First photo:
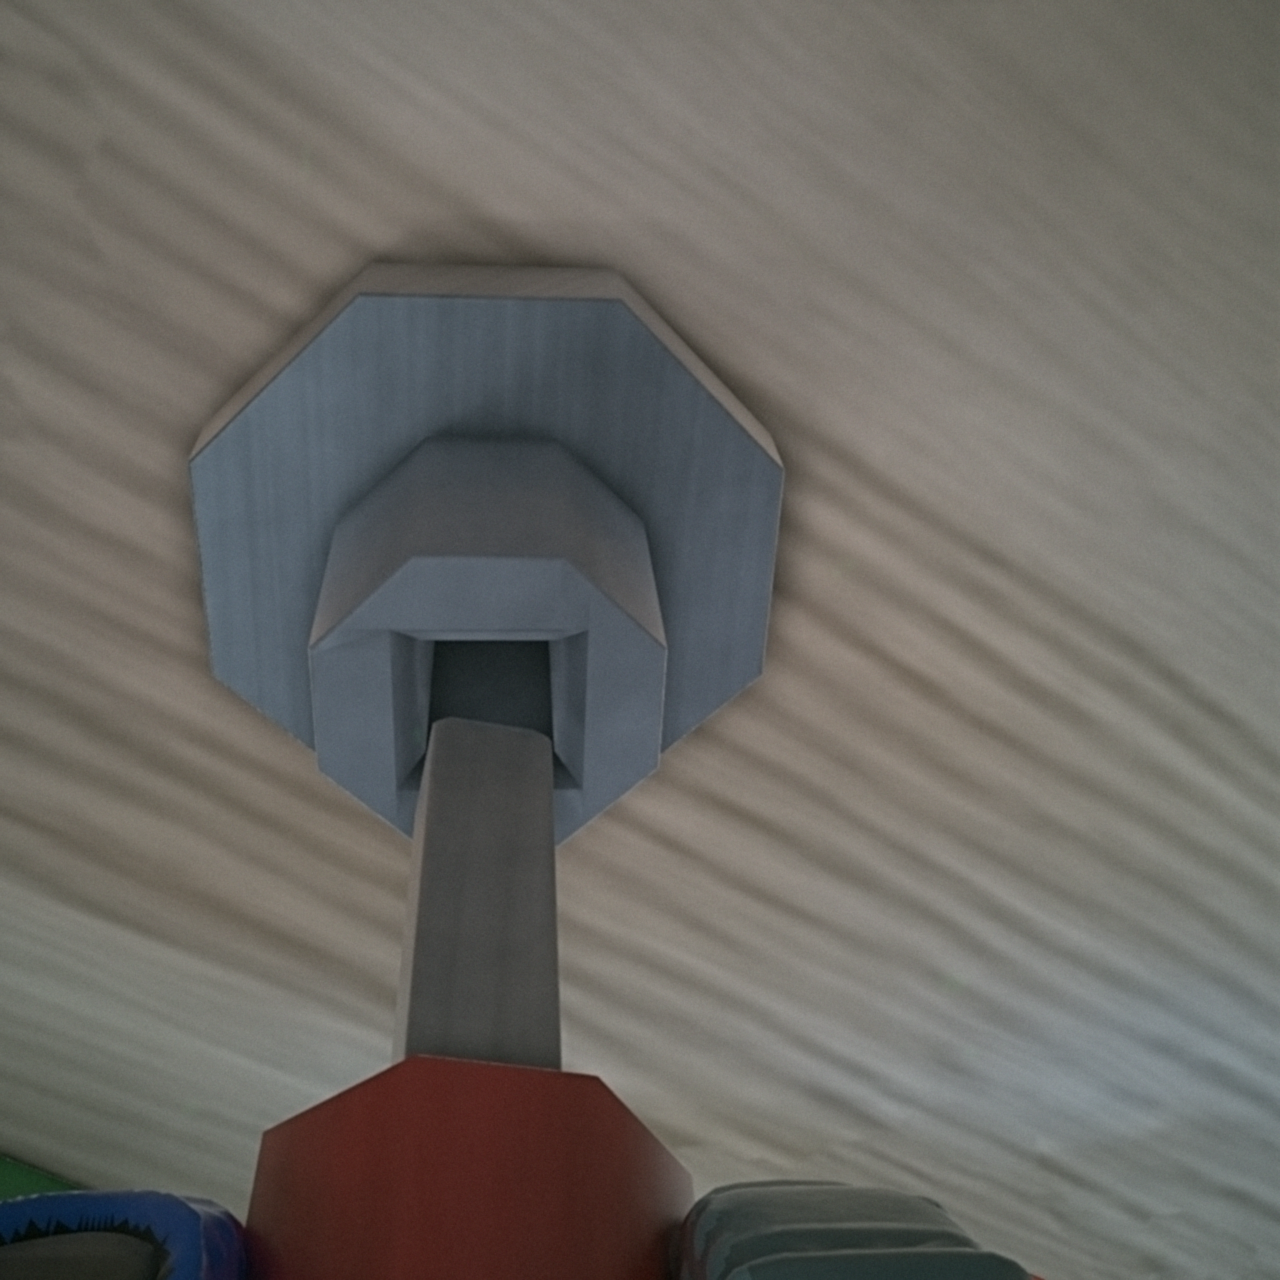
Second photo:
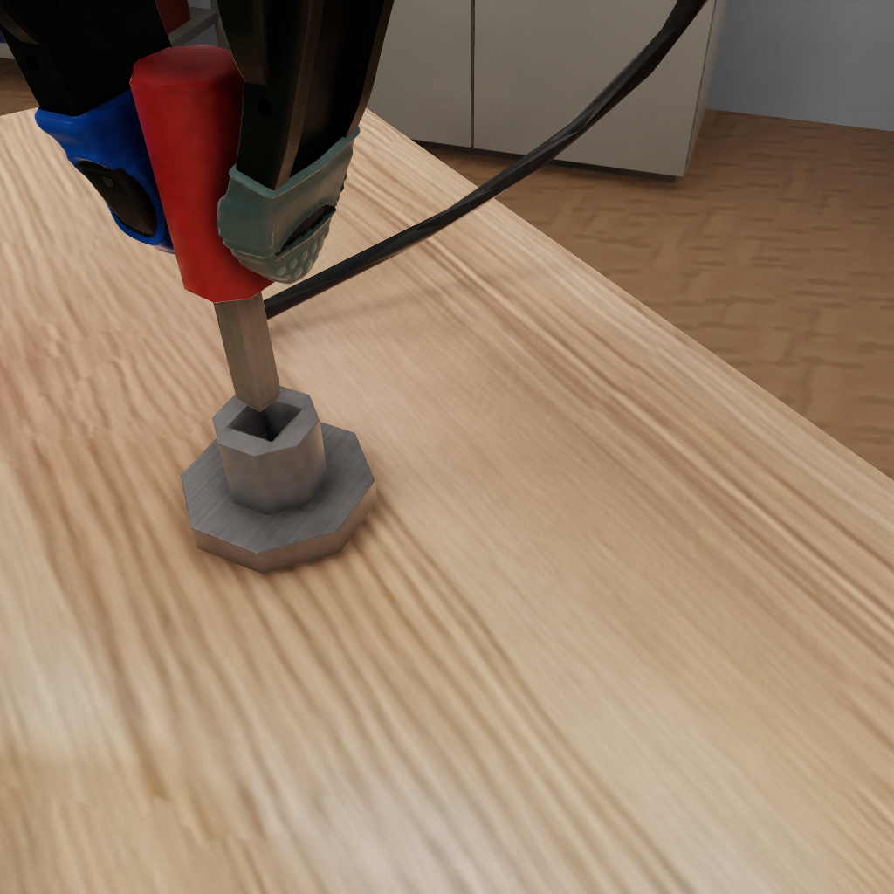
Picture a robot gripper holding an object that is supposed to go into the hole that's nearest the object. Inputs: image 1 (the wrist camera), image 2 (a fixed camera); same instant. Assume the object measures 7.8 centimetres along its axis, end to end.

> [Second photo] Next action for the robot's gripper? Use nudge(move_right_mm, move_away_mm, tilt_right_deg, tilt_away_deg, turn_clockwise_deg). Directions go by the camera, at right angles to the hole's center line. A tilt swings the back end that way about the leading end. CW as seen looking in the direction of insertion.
nudge(0.4, -0.1, 1, 0, -11)
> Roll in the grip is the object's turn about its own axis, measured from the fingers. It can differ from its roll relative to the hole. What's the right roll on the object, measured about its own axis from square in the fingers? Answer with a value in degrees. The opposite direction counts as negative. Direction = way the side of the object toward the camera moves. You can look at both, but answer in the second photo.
-10
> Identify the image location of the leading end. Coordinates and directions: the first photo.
(483, 758)
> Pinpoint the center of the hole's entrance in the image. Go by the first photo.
(489, 712)
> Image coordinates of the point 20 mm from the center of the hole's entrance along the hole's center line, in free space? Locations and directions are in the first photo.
(486, 904)
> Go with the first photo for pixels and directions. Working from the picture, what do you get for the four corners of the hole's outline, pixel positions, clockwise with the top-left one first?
(398, 636), (579, 636), (575, 782), (404, 783)
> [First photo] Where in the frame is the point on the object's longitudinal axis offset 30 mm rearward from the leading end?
(470, 1123)
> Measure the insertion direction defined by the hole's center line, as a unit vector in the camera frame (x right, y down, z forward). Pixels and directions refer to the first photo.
[-0.08, -0.51, 0.86]
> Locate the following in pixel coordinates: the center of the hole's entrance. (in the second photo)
(265, 418)
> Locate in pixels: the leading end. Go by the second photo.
(260, 401)
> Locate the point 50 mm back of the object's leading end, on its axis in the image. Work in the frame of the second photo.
(217, 208)
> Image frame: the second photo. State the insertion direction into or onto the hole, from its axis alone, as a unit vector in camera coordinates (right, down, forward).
[0.01, 0.73, 0.69]
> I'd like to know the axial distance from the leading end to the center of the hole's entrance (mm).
5.3 mm
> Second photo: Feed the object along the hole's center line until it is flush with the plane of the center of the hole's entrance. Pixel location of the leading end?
(263, 418)
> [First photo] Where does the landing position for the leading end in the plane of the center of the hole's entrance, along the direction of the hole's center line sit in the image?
(484, 714)
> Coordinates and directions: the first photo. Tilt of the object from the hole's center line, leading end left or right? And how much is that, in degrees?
0 degrees
